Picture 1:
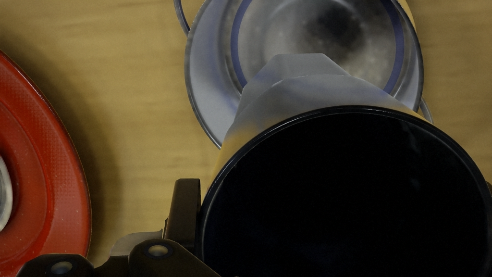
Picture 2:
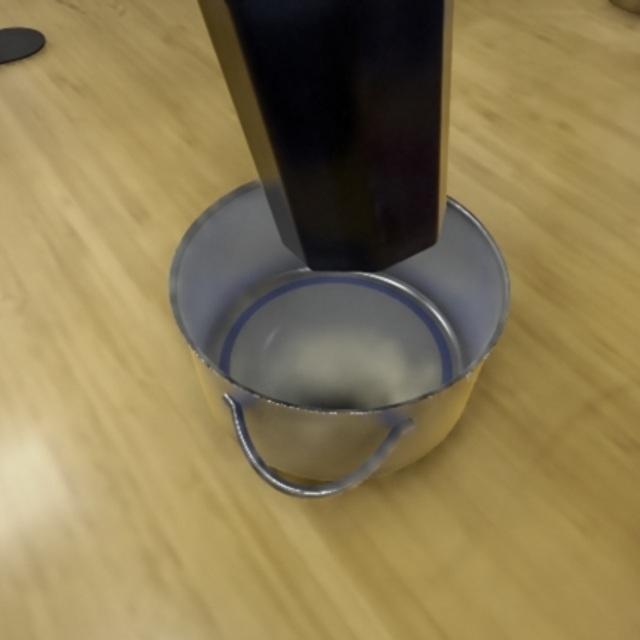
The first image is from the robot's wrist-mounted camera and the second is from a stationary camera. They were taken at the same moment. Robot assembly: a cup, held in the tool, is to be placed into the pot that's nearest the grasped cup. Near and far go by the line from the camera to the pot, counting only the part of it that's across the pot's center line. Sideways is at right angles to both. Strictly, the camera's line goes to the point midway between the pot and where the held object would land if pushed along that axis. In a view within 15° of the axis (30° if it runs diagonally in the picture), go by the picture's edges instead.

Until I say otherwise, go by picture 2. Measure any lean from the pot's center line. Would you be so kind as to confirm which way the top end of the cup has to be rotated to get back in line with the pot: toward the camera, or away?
Toward

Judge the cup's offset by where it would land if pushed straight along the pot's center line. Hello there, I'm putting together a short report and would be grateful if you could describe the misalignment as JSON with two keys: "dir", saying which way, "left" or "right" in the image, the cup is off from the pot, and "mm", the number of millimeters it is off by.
{"dir": "right", "mm": 7.1}

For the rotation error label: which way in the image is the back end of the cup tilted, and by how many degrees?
Left, 12°

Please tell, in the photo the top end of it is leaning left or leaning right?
left

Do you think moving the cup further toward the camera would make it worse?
No

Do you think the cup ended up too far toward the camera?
No

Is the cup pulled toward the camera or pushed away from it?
pushed
